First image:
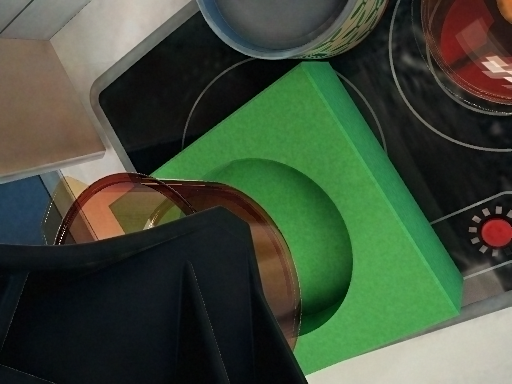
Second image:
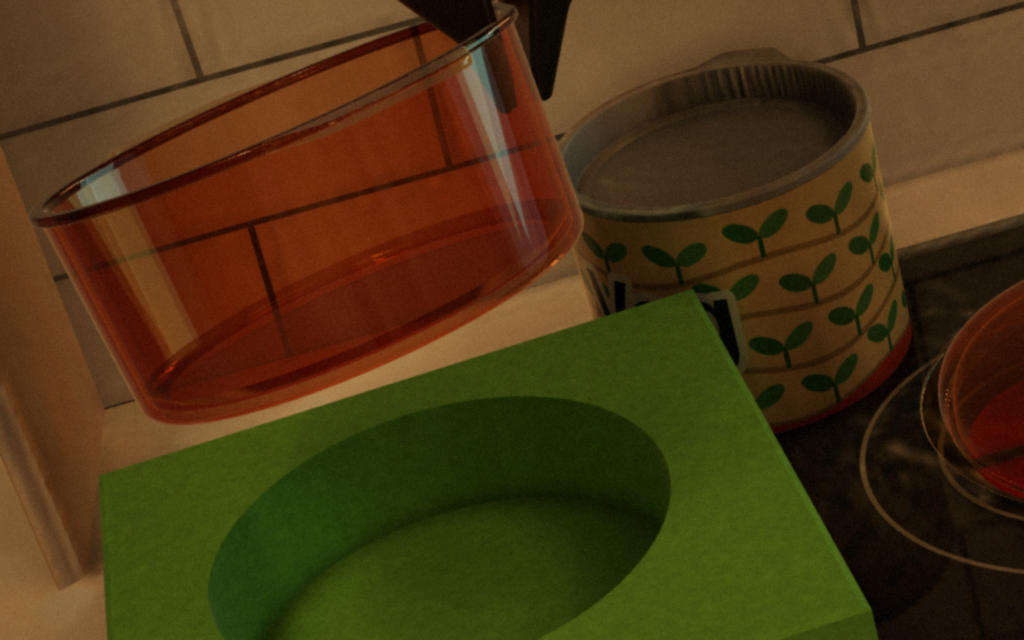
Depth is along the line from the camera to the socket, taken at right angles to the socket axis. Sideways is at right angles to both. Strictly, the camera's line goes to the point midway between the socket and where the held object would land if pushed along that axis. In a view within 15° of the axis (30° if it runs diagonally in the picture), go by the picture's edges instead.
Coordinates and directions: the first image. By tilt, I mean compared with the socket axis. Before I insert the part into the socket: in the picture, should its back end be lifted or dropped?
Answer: Dropped

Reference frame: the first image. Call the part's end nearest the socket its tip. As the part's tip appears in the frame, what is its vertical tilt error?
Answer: Tip tilted down

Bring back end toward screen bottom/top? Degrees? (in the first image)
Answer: Toward screen bottom, 17°

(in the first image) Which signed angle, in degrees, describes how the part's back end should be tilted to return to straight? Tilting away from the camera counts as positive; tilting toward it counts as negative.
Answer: -4°
